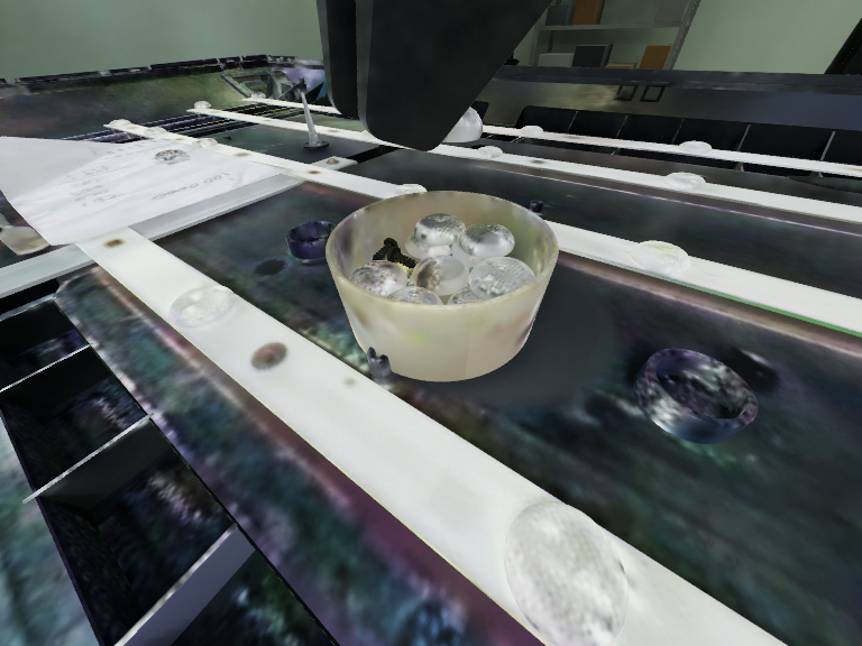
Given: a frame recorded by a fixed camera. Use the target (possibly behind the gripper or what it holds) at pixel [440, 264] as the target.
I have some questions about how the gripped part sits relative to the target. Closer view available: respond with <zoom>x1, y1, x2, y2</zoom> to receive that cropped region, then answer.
<zoom>280, 40, 590, 350</zoom>
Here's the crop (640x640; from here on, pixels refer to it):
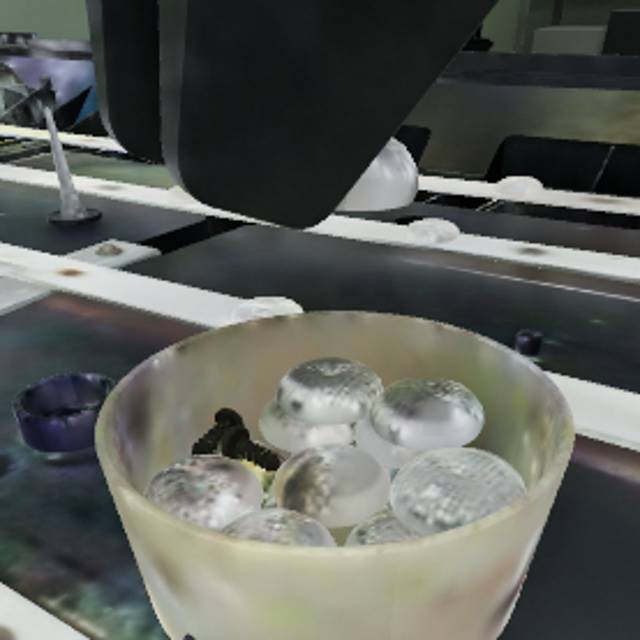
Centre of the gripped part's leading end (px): (324, 188)
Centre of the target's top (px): (331, 463)
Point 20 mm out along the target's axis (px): (331, 301)
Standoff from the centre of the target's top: 0.0317 m
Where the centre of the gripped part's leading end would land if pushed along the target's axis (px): (327, 496)
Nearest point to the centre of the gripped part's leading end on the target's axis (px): (331, 169)
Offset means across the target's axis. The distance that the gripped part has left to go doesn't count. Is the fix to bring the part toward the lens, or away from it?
Away from the lens, 7.1 mm.
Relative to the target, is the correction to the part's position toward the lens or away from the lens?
Away from the lens
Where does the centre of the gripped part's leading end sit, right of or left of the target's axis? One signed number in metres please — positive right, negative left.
-0.0006
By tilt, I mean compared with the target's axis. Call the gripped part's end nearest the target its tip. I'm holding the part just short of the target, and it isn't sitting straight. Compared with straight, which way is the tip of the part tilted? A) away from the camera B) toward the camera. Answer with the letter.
B
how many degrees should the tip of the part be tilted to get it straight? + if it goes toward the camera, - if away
-2°
